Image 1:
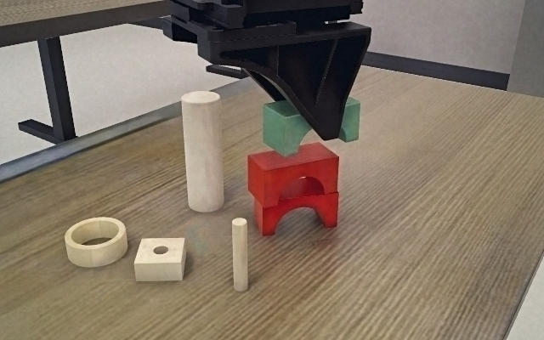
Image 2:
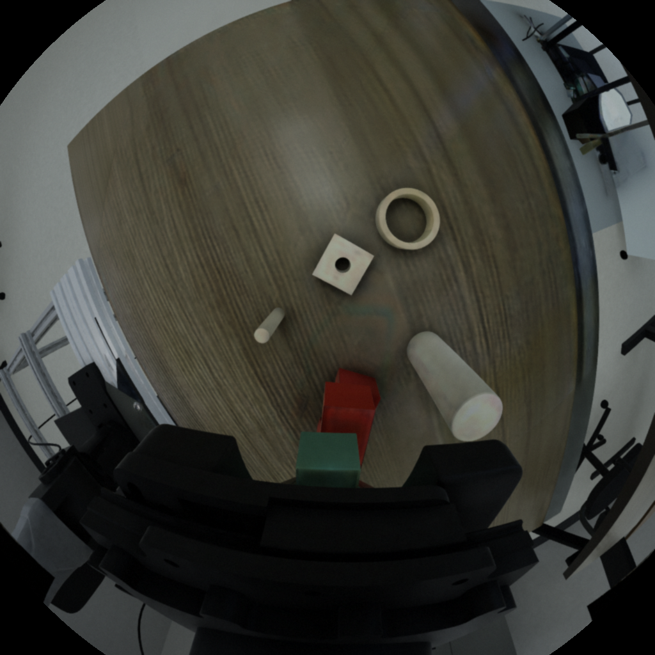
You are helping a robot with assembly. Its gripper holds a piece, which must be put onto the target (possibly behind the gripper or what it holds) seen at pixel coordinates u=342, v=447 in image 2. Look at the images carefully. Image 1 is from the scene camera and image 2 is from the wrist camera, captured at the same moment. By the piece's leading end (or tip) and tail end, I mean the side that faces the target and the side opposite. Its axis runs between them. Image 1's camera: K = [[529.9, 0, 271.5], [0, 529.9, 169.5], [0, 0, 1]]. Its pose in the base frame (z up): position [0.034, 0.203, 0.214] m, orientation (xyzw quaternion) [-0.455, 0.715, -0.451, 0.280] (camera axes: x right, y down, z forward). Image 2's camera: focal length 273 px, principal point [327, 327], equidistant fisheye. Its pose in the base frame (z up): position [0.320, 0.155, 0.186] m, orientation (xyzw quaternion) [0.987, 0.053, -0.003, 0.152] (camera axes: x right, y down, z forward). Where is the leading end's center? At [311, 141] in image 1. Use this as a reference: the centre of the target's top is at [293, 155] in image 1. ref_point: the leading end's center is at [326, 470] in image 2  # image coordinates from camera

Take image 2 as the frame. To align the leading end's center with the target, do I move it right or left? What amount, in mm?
Right, 9.6 mm
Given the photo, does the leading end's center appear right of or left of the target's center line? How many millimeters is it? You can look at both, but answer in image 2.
Left, 9.6 mm
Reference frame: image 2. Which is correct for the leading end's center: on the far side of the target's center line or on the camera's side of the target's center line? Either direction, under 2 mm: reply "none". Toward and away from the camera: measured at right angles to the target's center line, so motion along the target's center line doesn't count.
Far side
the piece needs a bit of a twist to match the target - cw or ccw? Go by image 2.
cw
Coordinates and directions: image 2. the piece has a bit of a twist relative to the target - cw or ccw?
ccw
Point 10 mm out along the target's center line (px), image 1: [294, 142]
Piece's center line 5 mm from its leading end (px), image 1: [311, 134]
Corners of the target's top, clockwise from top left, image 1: [246, 154], [319, 141], [340, 156], [264, 171]
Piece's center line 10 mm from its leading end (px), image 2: [326, 482]
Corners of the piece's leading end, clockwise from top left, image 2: [300, 430], [356, 432], [347, 499], [302, 498]
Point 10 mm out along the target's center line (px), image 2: [343, 458]
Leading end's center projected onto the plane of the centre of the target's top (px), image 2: [327, 455]
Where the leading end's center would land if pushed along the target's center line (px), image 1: [310, 158]
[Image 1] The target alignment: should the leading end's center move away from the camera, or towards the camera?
Away
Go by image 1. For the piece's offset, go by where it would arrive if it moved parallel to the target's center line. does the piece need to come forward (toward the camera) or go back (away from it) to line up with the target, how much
back, 3.3 mm
